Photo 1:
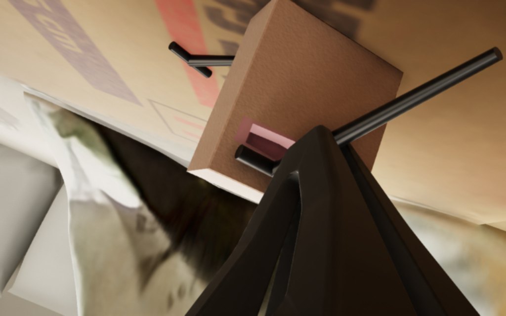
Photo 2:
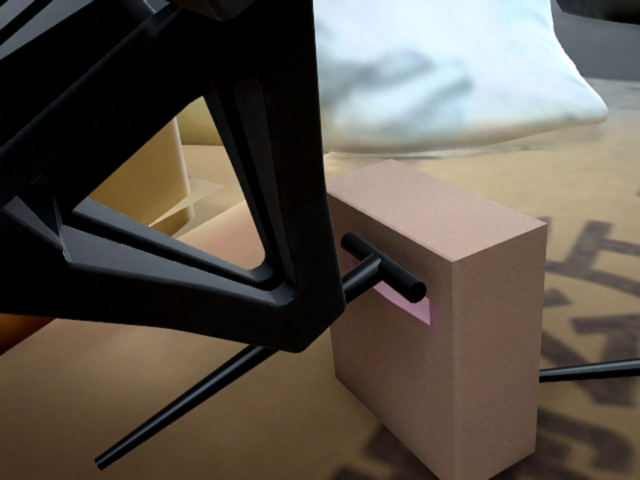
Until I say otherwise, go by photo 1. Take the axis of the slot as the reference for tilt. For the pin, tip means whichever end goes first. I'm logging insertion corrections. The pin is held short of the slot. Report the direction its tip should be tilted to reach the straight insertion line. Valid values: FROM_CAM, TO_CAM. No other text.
FROM_CAM

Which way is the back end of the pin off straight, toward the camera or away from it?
Away from the camera, by 13°.

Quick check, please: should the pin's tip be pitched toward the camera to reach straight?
No

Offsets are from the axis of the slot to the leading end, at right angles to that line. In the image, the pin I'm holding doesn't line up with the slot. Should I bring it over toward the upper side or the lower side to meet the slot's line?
upper

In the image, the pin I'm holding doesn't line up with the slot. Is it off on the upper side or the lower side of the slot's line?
lower

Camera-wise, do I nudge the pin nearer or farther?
farther

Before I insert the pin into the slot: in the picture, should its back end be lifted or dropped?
Dropped
